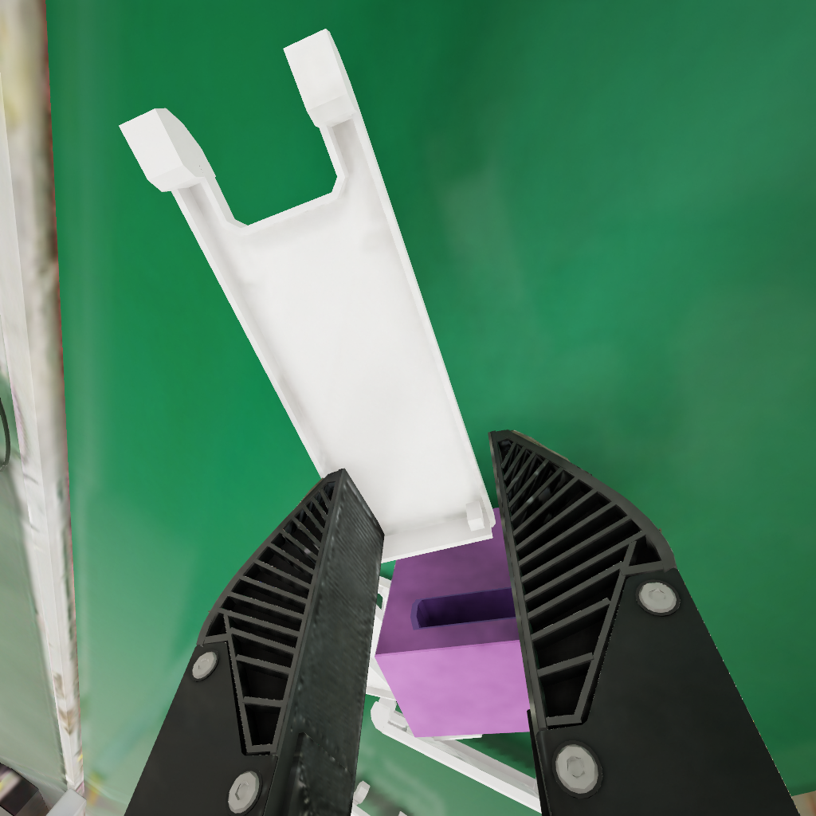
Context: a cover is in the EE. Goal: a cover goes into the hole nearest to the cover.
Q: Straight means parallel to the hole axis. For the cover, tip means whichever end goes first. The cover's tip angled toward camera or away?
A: away
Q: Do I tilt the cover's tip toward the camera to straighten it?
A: Yes.
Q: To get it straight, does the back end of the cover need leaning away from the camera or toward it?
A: Away from the camera
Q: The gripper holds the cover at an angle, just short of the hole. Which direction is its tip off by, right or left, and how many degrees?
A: Right, 1.5 degrees
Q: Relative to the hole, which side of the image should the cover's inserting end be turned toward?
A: Left
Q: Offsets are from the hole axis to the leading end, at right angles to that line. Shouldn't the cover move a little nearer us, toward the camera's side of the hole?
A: No
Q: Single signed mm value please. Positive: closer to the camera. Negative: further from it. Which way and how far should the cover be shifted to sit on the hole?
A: -7.6
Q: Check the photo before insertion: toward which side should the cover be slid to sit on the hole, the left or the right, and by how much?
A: The right, 6.3 mm
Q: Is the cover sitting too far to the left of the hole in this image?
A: Yes
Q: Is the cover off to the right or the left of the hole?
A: It's off to the left.
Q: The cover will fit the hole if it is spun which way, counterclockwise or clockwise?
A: clockwise
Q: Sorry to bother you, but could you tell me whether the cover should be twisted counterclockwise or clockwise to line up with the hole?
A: Clockwise
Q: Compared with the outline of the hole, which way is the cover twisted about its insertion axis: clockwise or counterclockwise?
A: It's twisted counterclockwise.
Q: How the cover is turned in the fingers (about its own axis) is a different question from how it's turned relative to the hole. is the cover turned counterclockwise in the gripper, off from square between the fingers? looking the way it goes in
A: yes
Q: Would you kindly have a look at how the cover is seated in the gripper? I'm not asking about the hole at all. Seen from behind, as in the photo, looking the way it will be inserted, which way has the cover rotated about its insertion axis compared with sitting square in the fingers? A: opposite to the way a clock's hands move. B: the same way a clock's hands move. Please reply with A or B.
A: A
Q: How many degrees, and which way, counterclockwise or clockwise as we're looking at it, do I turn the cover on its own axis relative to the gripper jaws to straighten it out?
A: 2.9 degrees clockwise
